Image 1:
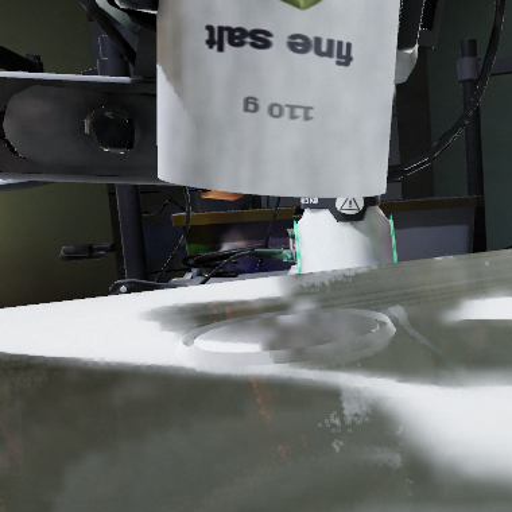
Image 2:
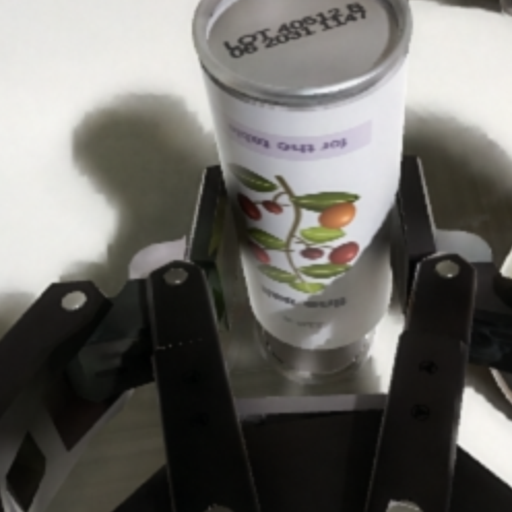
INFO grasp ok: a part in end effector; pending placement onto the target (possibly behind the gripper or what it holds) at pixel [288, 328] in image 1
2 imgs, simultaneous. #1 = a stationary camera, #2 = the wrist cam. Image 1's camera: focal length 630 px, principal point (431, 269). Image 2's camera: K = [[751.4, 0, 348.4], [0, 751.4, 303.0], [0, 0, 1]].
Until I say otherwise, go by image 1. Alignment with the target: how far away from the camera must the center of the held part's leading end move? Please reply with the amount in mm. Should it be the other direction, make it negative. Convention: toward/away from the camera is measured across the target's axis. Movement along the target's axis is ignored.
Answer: -1

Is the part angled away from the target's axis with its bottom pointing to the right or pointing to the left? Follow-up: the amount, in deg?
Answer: left, 7°

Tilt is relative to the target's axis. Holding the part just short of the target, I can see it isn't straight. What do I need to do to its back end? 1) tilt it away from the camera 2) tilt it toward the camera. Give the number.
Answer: 1

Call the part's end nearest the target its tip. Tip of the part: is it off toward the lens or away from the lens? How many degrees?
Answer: Away from the lens, 8°

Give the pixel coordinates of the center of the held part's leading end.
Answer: (276, 182)

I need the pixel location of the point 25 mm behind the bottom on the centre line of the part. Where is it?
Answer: (281, 40)

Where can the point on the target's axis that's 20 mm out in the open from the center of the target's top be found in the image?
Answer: (279, 222)

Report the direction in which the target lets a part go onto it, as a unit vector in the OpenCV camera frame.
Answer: [0.06, 0.99, 0.12]

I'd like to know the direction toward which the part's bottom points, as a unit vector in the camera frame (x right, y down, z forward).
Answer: [-0.09, 0.97, 0.22]

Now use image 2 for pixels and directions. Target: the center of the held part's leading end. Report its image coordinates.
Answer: (320, 287)

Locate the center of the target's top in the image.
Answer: (316, 322)

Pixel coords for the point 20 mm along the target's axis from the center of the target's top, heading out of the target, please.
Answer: (319, 296)

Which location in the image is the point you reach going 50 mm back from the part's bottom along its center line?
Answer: (312, 166)

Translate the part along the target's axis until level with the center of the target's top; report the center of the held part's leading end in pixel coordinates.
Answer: (315, 323)

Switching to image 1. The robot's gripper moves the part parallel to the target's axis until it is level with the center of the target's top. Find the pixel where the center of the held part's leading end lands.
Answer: (289, 327)

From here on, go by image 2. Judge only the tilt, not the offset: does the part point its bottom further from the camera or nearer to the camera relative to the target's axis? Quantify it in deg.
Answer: nearer, 8°

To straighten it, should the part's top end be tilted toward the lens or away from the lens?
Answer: Toward the lens, 8 degrees.
